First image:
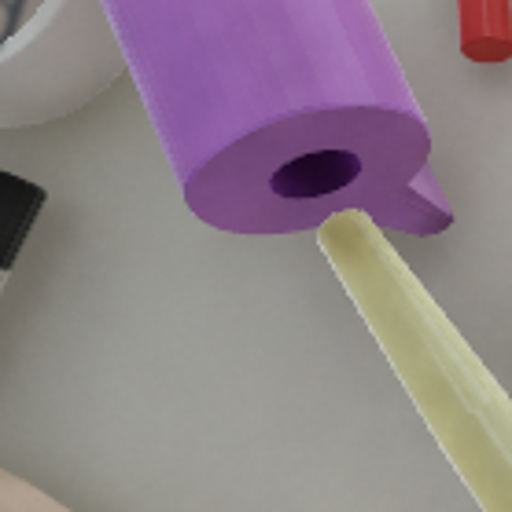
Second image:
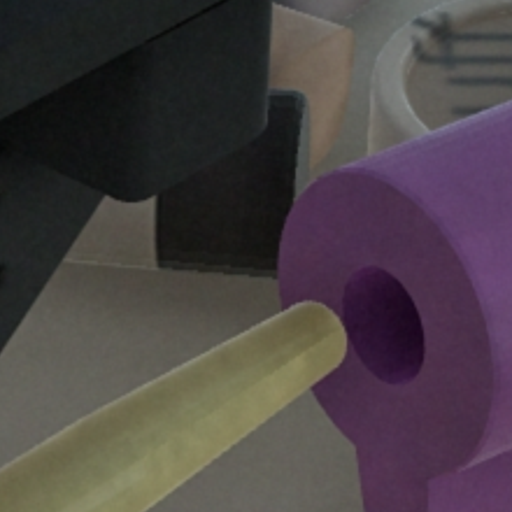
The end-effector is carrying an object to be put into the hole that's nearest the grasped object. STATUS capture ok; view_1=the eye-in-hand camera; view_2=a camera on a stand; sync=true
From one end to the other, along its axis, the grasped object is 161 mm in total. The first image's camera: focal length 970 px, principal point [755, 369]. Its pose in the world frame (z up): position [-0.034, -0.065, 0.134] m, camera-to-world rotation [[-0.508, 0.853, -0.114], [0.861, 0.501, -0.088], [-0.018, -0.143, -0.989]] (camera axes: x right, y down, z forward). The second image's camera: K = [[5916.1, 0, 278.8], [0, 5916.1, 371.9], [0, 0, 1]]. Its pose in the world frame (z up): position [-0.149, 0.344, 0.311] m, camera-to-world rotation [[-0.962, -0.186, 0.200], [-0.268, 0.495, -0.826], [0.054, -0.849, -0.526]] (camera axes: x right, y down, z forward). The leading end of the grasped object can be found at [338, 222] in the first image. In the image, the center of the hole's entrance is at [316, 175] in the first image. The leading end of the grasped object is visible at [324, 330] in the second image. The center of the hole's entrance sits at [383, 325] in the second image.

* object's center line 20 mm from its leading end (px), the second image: [193, 417]

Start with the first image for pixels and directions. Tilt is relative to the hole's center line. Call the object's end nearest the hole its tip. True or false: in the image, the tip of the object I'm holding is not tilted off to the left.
False

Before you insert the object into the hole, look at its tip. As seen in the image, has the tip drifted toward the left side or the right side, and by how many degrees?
The left side, 10 degrees
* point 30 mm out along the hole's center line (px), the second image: [150, 422]
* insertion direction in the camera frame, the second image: [0.75, -0.31, 0.58]
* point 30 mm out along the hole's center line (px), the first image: [403, 371]
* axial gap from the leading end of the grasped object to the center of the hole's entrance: 8.9 mm
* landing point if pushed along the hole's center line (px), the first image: [312, 164]
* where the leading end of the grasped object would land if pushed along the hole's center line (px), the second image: [392, 302]
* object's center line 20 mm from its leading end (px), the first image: [424, 343]

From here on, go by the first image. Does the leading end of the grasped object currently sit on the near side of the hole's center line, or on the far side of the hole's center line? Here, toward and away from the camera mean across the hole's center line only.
near side

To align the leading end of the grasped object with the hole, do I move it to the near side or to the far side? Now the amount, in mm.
far side, 3.2 mm
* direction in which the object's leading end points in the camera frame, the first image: [-0.59, -0.80, 0.09]

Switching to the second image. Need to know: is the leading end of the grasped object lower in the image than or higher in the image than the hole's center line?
higher

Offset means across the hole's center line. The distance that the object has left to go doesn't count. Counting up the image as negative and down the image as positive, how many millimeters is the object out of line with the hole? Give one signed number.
-1.8 mm
